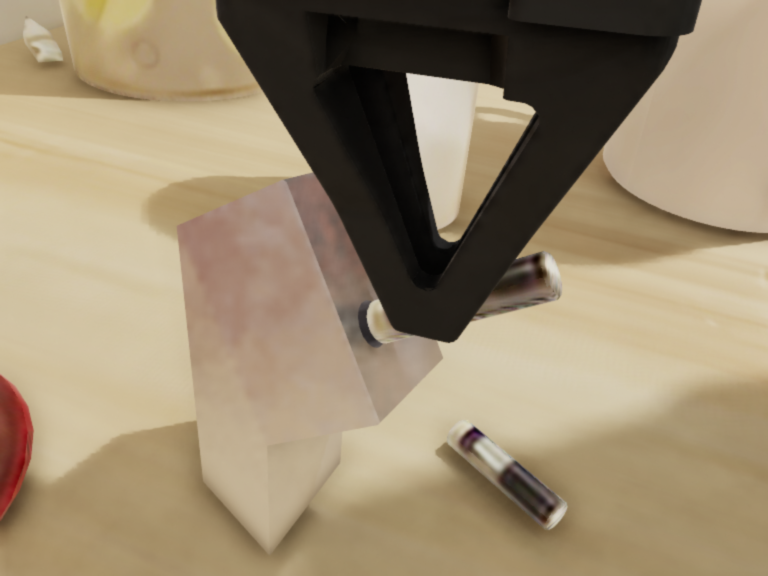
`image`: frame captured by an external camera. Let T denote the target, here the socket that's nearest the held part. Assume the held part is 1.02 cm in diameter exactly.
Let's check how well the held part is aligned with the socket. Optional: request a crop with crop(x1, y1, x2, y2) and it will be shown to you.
crop(320, 290, 420, 390)
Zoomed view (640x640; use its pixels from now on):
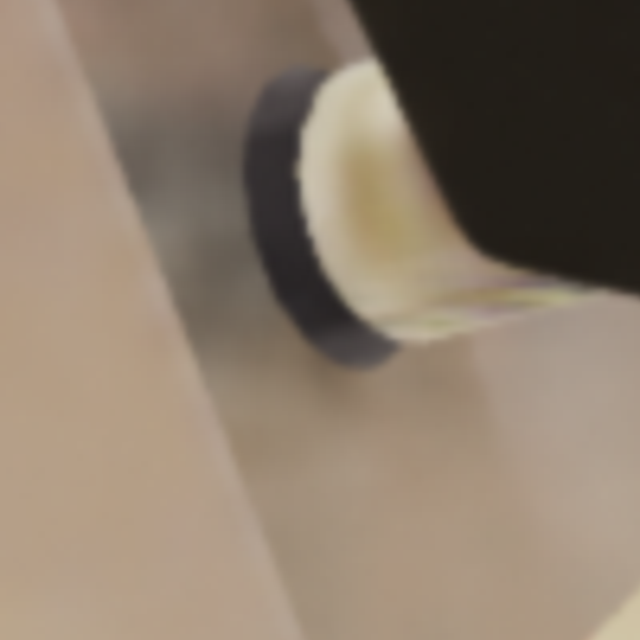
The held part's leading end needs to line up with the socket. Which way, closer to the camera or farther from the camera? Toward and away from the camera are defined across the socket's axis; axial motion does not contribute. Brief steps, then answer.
Leading end at [350, 213], socket at [334, 216]
Gap along the axis ≈ 0.3 mm
Pushed straight in, it lands at [344, 215]
Its miss has a component of 10.8 px farther from the camera
Scale that way ≈ 14.13 px/mm
Offset = 10.8 / 14.13 = 0.8 mm
So: Closer
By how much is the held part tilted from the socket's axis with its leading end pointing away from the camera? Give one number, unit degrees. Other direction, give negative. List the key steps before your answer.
If it were straight, the held part would be seen about 59° from end-on
It's seen about 59° from end-on
Its back end leans 59 - 59 = 0°
So: 0
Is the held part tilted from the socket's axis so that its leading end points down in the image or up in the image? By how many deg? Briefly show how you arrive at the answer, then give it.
Leading end at [350, 213]
10 mm back along its center line: [582, 150]
If it were straight, that would be at [582, 149]
The difference has a component of 0.6 px down in the image
At about 28.13 px/mm, that's 0.6 / 28.13 = 0.0 mm
Its back end leans asin(0.0 / 10) = 0° that way
So: 0 deg
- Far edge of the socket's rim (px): [410, 195]
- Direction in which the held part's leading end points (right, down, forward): [-0.83, 0.25, 0.49]
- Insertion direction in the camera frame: [-0.83, 0.25, 0.49]
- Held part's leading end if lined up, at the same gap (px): [340, 215]
